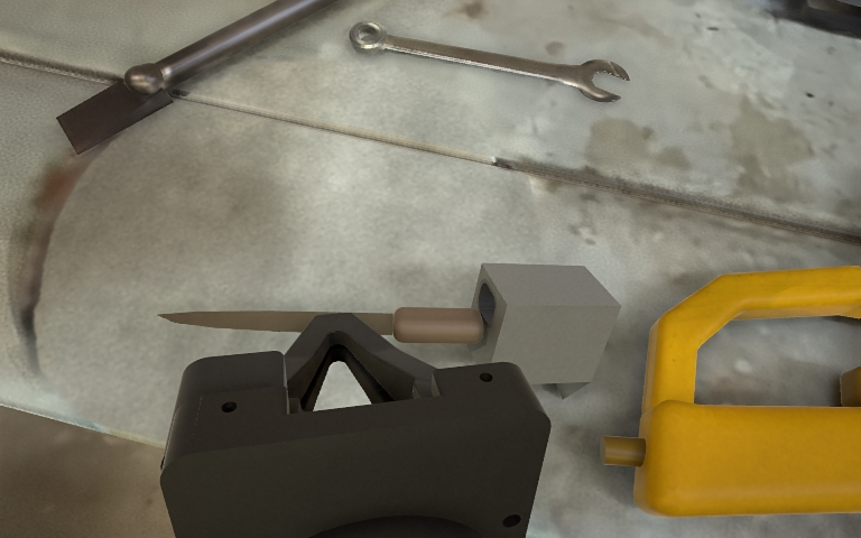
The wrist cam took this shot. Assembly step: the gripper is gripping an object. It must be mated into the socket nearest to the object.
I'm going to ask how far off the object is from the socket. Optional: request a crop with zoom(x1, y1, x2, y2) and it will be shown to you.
zoom(350, 240, 510, 400)
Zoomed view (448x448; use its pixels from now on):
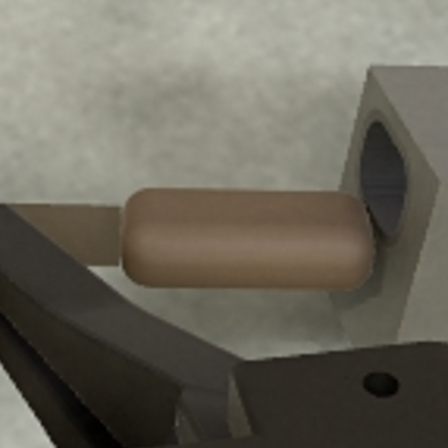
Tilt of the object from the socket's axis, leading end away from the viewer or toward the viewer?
toward
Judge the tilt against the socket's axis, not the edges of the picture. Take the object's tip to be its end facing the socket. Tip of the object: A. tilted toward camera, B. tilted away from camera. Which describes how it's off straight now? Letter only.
A
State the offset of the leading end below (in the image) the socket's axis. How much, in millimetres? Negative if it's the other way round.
9
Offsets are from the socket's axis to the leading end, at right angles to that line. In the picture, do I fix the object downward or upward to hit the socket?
Fix it upward in the picture.
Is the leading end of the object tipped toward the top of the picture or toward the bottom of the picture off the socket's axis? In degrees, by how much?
down, 1.2°
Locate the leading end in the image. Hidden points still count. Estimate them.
(370, 241)
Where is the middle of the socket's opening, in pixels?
(382, 176)
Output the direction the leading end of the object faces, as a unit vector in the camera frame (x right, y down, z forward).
[1.00, 0.03, 0.06]
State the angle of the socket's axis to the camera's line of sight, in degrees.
67.7°
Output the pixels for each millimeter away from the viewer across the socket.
2.9
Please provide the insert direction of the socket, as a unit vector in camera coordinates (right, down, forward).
[0.96, 0.02, 0.28]
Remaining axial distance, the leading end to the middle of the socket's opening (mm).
2 mm
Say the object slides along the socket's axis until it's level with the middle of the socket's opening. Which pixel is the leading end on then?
(383, 241)
